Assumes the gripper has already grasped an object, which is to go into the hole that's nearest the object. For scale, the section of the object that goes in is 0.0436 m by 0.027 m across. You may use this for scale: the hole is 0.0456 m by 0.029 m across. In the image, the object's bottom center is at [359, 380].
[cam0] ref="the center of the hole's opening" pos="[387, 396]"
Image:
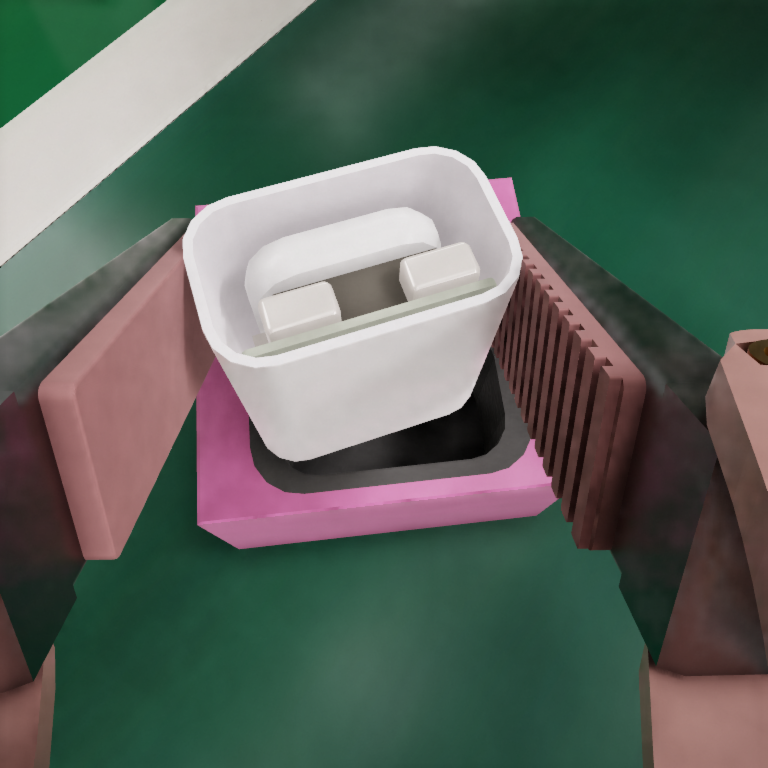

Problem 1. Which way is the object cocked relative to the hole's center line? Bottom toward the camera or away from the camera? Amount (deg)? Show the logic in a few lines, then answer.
If it were straight, the object would be seen about 22° from end-on
It's seen about 23° from end-on
Its upper end leans 23 - 22 = 1° away from the camera, so its bottom points toward the camera
Final answer: toward, 1°

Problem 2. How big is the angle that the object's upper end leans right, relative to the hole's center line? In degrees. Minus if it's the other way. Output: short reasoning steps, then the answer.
Bottom at [359, 380]
30 mm back along its center line: [355, 305]
If it were straight, that would be at [352, 310]
The difference has a component of 2.7 px right
At about 6.36 px/mm, that's 2.7 / 6.36 = 0.4 mm
Its upper end leans asin(0.4 / 30) = 1° that way, so its bottom points left
Final answer: 1

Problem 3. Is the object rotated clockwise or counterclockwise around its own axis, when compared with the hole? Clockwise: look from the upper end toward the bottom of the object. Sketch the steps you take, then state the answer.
Across its bottom, its midline runs from [255, 412] to [457, 349]
Matched to the hole, that would run from [252, 390] to [463, 370]
So it's rolled about 13° counterclockwise
Final answer: counterclockwise

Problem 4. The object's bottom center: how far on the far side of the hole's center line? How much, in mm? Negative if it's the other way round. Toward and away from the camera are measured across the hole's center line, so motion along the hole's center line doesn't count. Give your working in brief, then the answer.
Bottom at [359, 380], hole at [387, 396]
Gap along the axis ≈ 1.5 mm
Pushed straight in, it lands at [359, 383]
Its miss has a component of 14.7 px away from the camera
Scale that way ≈ 4.63 px/mm
Offset = 14.7 / 4.63 = 3.2 mm
Final answer: 3.2

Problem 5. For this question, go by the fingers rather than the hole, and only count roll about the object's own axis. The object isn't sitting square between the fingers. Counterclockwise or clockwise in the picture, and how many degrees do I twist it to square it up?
Clockwise, 18°

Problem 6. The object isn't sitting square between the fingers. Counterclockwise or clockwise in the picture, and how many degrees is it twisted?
Counterclockwise, 18°

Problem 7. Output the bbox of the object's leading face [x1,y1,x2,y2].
[248, 305, 468, 463]

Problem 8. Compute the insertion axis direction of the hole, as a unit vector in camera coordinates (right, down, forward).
[0.00, 0.36, 0.93]

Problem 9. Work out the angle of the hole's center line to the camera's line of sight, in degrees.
20°

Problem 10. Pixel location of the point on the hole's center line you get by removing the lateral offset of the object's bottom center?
[387, 394]
